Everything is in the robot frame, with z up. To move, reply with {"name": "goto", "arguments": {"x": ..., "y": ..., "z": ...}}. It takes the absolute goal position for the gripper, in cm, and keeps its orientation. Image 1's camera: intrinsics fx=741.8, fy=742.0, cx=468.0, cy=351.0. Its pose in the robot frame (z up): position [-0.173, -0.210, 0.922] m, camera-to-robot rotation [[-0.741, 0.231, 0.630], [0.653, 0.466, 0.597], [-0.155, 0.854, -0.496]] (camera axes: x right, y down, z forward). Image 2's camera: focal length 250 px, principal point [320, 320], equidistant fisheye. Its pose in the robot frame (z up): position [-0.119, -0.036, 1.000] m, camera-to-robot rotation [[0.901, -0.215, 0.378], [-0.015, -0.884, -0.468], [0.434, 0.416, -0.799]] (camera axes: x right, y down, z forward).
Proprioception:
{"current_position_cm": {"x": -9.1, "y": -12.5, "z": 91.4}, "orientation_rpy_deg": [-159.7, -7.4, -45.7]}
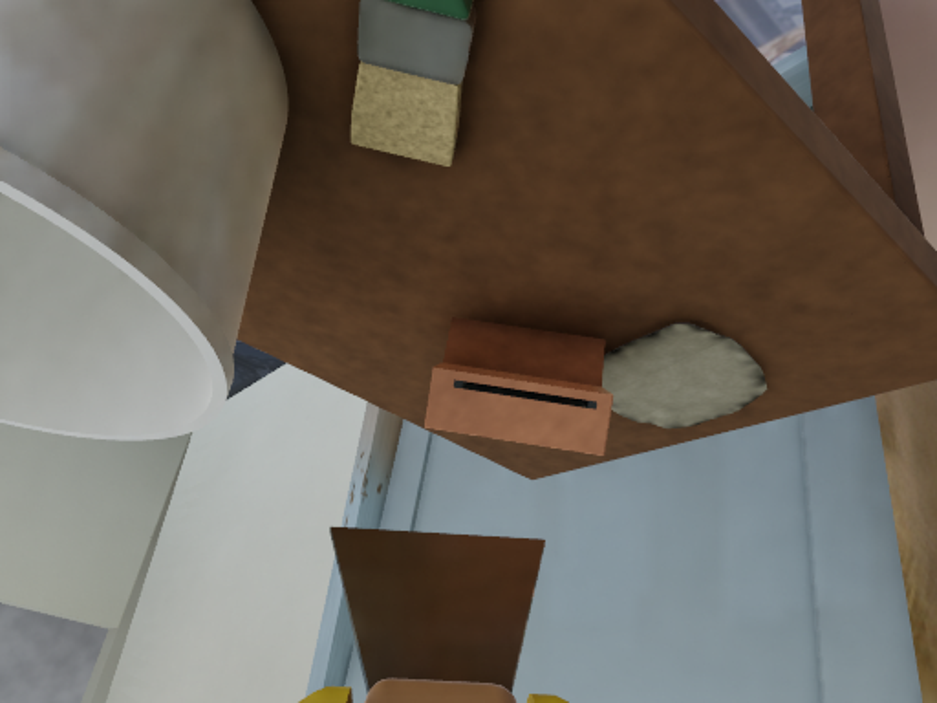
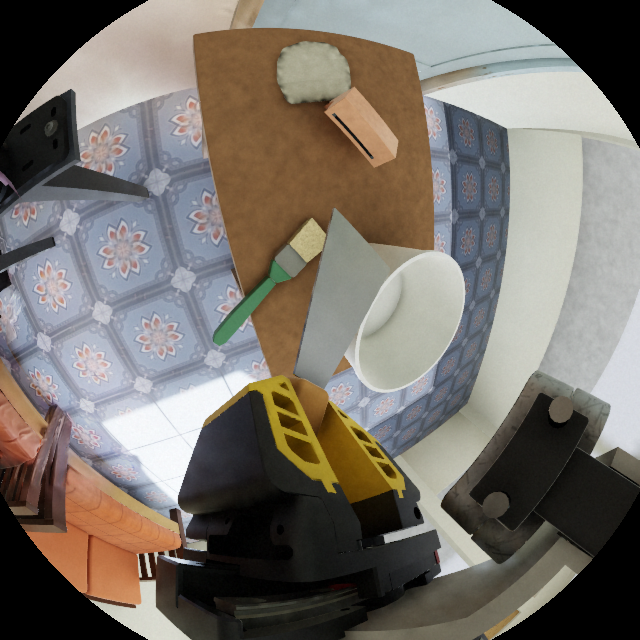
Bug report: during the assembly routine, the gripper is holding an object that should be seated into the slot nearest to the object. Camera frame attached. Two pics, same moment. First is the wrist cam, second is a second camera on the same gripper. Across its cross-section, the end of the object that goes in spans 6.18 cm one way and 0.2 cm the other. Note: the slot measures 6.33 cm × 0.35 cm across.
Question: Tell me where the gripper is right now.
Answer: {"x": -9.1, "y": -12.5, "z": 91.4}
